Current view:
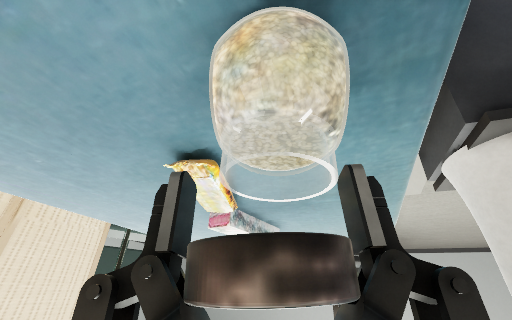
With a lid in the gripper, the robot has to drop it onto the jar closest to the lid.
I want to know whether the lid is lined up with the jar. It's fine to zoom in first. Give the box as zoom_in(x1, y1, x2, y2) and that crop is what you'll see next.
zoom_in(100, 10, 410, 320)
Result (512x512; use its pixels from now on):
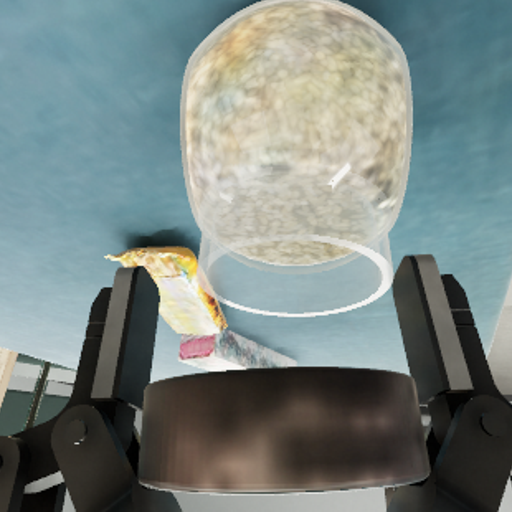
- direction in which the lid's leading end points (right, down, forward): [-0.03, -0.90, 0.43]
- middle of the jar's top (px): [292, 283]
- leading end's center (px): [278, 386]
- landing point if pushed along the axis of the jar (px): [280, 270]
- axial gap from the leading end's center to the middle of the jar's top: 32.8 mm
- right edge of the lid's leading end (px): [408, 382]
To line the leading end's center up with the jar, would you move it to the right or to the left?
right
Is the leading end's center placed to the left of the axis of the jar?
yes
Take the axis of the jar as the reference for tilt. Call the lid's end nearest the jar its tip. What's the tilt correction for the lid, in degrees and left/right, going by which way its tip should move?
4° right
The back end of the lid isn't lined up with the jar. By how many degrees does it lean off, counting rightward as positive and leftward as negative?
+4°
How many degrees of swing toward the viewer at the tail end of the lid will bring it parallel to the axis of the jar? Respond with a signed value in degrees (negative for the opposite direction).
4
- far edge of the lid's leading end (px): [279, 397]
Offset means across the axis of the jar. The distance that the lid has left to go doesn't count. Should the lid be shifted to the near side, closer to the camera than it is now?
No
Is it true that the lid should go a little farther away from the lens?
Yes
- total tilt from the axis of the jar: 5°
